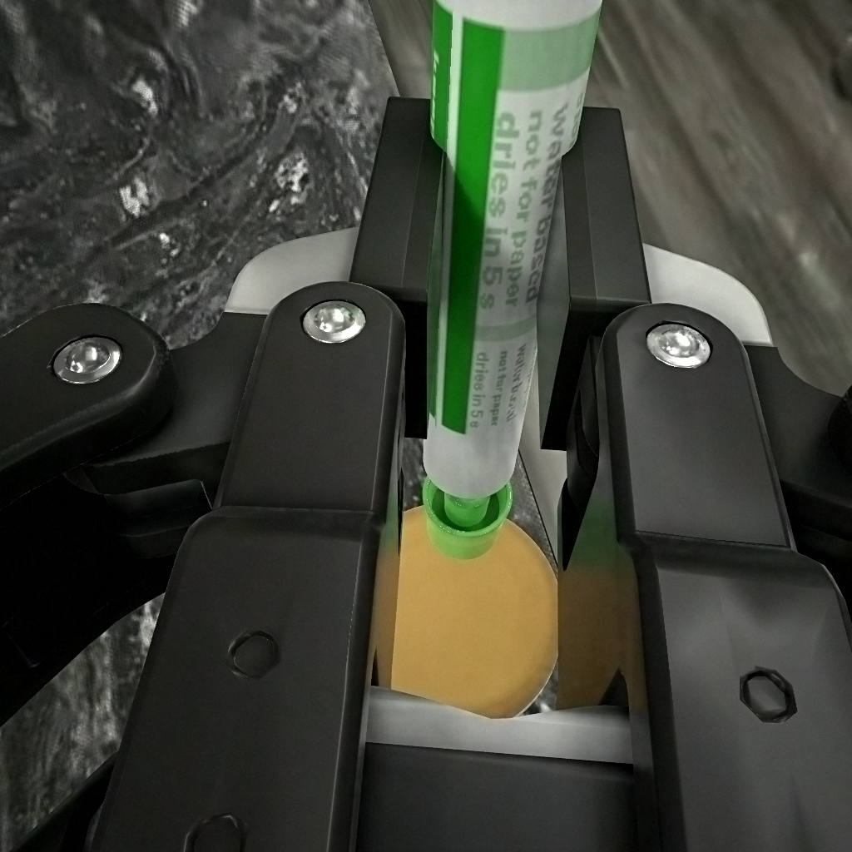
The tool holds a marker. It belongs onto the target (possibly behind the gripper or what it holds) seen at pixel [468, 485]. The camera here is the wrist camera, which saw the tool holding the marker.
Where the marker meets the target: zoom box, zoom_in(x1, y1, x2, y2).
zoom_in(380, 350, 620, 590)
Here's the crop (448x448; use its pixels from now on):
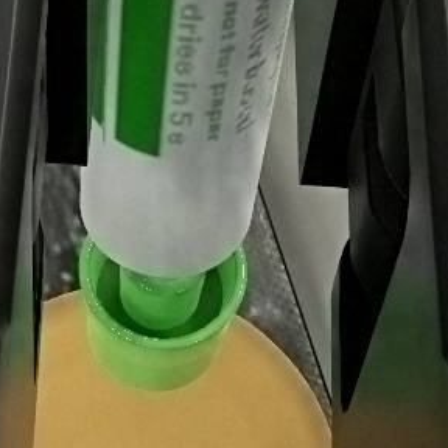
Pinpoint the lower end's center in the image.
[165, 209]
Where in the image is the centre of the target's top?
[164, 252]
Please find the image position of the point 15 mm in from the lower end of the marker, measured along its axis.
[175, 112]
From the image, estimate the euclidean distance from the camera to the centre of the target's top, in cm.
15.1 cm
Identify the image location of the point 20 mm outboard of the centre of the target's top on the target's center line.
[173, 181]
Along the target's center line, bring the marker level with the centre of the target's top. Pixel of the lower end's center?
[160, 253]
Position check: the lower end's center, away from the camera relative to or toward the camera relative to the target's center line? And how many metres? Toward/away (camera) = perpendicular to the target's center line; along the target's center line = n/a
0.0001 m toward
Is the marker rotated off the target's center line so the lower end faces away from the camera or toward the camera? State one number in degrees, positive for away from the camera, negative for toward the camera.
-14.3
